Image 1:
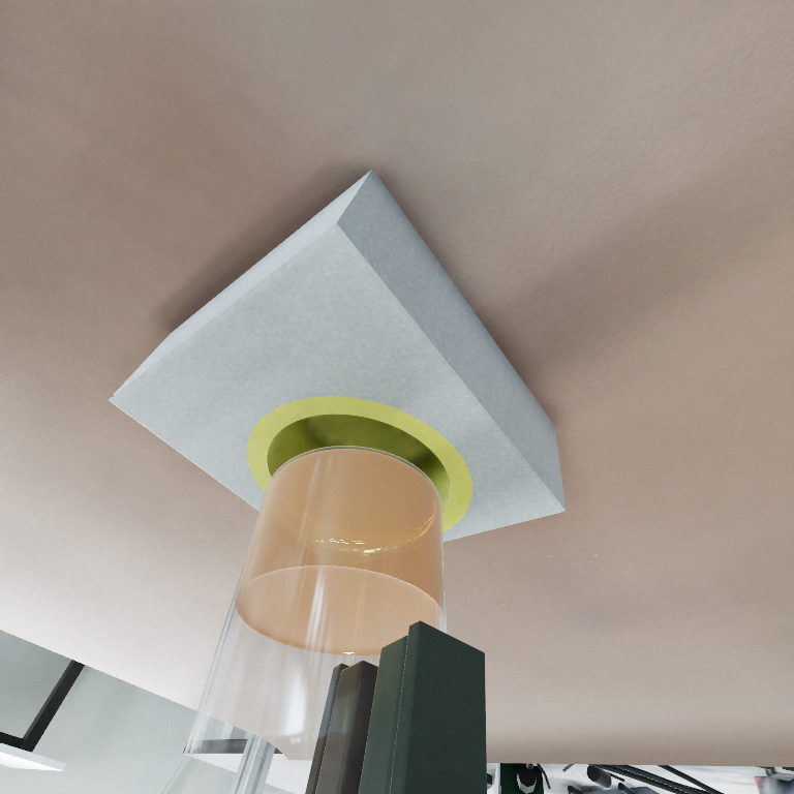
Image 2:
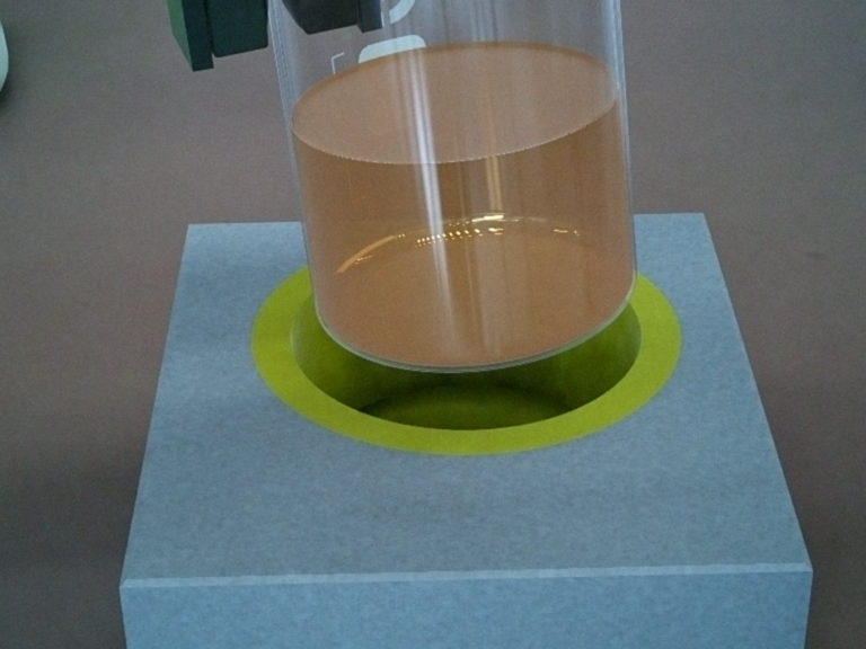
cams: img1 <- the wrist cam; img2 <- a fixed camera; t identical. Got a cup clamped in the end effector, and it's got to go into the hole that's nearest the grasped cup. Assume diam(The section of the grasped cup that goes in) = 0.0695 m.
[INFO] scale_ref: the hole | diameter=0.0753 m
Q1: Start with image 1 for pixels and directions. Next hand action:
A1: Tilt the cup's rear end 6.8° left, pivoting on its leading end. Move the cup 4.1 mm towards the camera. Then slide it straight in.
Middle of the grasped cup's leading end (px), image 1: (355, 498)
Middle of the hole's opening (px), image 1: (357, 481)
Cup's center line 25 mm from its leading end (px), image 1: (347, 555)
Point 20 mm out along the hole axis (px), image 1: (345, 524)
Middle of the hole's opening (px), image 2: (465, 329)
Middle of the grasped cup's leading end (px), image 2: (476, 301)
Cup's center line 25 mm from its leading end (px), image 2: (465, 195)
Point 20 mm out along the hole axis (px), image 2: (464, 248)
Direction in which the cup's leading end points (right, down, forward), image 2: [0.11, 0.88, 0.46]
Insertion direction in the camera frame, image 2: [0.01, 0.85, 0.52]
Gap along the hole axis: 5.0 mm
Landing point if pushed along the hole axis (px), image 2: (476, 321)
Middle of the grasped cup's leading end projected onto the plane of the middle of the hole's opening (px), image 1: (357, 488)
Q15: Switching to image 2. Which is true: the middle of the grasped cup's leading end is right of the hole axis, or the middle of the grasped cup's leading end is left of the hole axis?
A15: Right
